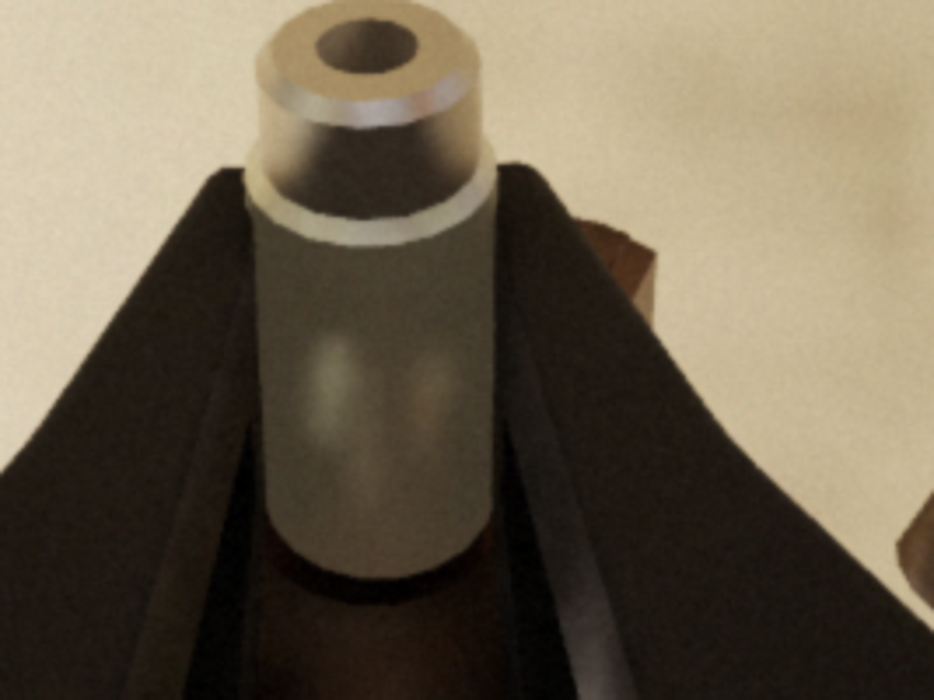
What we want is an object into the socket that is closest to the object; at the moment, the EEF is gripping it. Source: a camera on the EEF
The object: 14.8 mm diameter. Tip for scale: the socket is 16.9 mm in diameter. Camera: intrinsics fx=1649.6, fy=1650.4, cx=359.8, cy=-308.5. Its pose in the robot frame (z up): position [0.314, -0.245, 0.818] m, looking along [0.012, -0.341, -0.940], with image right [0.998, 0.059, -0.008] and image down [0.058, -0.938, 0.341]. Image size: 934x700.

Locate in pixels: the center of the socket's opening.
(373, 494)

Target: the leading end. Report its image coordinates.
(380, 504)

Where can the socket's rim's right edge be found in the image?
(503, 493)

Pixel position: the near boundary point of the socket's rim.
(375, 606)

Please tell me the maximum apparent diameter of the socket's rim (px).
257 px

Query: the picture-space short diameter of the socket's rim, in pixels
205 px

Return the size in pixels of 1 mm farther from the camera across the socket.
12.1

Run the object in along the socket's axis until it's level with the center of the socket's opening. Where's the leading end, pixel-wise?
(380, 519)

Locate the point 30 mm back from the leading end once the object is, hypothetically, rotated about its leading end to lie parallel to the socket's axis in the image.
(376, 106)

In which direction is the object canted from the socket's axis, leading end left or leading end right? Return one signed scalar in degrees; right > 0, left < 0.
1

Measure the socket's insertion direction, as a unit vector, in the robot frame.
[0.07, -1.00, 0.00]

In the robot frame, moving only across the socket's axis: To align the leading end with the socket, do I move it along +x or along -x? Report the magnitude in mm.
-x, 0.4 mm

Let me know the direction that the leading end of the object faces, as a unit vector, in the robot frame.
[0.09, -1.00, 0.00]

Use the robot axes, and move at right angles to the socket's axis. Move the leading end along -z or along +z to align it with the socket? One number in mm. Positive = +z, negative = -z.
-2.0

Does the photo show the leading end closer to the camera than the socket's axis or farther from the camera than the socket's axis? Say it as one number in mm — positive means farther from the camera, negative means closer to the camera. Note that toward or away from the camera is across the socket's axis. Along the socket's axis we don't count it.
-2.0

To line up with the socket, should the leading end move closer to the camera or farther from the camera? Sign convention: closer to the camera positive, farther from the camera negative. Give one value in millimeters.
-2.0

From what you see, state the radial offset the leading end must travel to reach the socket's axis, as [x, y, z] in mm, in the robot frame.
[-0.4, 0.0, -2.0]

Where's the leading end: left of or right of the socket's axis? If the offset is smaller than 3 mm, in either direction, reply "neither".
neither
